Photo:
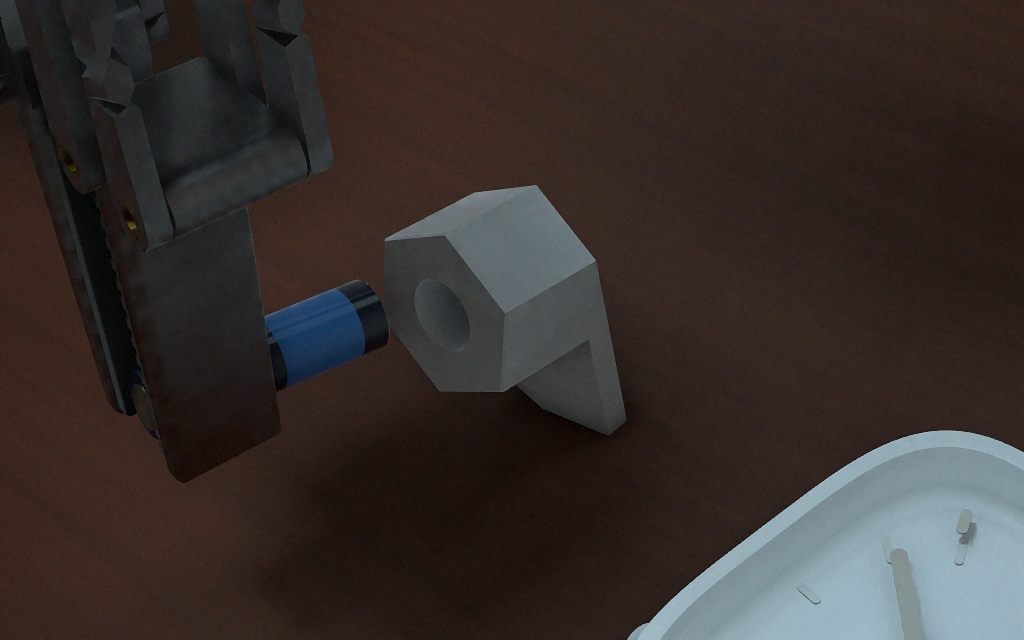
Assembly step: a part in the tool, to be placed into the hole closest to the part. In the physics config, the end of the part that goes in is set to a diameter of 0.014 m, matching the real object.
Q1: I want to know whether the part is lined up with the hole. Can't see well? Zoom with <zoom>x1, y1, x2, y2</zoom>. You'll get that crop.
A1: <zoom>180, 150, 500, 470</zoom>
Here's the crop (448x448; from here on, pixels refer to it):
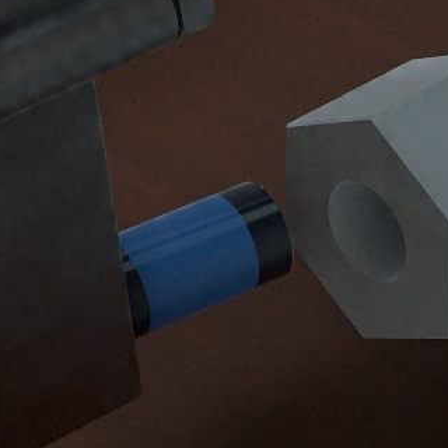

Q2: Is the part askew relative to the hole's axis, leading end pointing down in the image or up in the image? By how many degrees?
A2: 6° down

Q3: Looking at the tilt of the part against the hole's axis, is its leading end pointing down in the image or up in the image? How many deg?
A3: 6° down

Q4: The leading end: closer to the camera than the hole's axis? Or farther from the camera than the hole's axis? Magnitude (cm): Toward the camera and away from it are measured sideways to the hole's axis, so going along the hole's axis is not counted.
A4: 0.67 cm farther

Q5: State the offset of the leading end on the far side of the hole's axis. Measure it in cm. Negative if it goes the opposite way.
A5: +0.67

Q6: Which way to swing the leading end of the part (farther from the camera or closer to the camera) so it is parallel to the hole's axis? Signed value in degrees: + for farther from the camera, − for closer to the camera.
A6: +8

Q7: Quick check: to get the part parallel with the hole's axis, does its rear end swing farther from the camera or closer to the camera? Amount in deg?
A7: 8° closer

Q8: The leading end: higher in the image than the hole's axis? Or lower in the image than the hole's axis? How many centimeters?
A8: 0.70 cm higher

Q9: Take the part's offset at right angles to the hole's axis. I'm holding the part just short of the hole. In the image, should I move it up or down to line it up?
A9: down

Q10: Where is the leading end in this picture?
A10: (276, 224)

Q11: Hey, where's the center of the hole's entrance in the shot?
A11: (366, 232)

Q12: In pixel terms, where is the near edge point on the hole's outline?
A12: (395, 216)

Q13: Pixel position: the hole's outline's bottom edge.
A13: (393, 280)

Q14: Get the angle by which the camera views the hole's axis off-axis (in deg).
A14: 55

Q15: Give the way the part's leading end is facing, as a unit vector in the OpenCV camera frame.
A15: [0.80, -0.35, 0.48]

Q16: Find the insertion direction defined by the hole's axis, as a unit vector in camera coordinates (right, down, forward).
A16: [0.69, -0.40, 0.60]

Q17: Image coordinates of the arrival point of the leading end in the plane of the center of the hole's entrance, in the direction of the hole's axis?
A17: (317, 201)

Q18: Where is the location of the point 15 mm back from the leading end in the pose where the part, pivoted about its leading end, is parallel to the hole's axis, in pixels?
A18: (194, 268)
